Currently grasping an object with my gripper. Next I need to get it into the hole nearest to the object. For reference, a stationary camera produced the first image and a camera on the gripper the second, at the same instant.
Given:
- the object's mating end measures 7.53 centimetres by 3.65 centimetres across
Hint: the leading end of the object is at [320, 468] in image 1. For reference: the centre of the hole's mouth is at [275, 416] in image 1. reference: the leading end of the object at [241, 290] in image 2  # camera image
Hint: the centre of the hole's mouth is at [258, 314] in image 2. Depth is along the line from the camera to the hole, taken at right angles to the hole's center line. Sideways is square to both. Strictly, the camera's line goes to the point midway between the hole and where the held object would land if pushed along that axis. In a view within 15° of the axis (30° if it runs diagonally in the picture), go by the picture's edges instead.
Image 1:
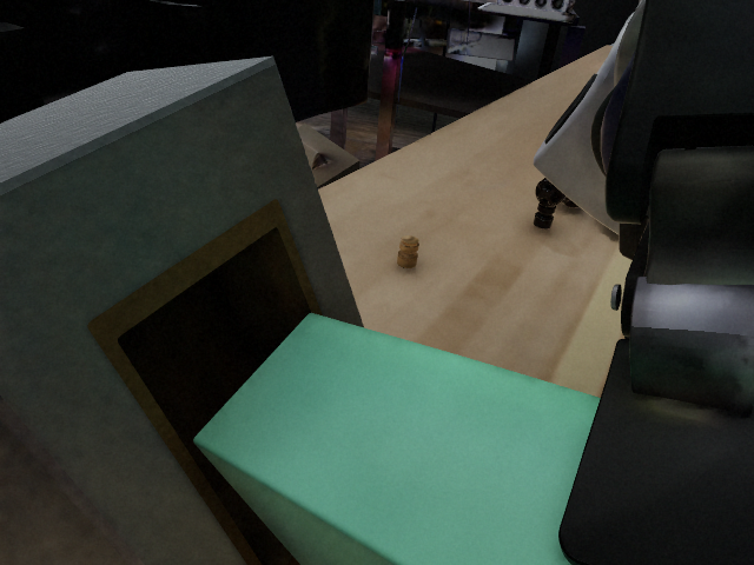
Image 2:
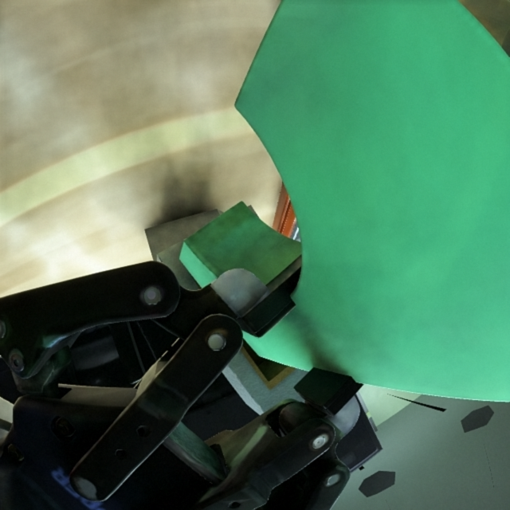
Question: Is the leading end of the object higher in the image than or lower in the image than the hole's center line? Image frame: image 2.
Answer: Higher
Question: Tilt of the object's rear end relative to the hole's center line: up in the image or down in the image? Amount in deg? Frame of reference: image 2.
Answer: 0°
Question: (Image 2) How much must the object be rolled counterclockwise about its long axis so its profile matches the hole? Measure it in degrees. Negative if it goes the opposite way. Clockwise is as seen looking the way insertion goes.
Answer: -6
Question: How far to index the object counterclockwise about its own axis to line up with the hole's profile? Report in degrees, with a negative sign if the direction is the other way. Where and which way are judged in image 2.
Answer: -6
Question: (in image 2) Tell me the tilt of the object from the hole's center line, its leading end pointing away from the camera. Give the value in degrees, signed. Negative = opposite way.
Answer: +1
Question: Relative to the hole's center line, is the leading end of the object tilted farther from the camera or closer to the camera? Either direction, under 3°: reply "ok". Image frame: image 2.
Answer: ok
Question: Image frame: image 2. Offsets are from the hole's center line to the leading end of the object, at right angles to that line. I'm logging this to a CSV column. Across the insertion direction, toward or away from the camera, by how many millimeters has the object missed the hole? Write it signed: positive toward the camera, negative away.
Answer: 9.2
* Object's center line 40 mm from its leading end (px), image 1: [462, 544]
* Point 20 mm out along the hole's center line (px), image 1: [338, 447]
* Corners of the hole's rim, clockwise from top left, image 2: [197, 277], [249, 246], [312, 344], [268, 382]
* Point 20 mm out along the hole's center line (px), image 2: [272, 313]
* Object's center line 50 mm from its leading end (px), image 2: [276, 276]
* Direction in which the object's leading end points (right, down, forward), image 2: [-0.34, 0.24, 0.91]
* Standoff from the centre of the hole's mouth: 4.3 mm
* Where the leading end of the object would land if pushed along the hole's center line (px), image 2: [239, 291]
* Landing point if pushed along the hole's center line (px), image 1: [308, 462]
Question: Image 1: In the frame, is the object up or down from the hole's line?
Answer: It's down from the line in the frame.
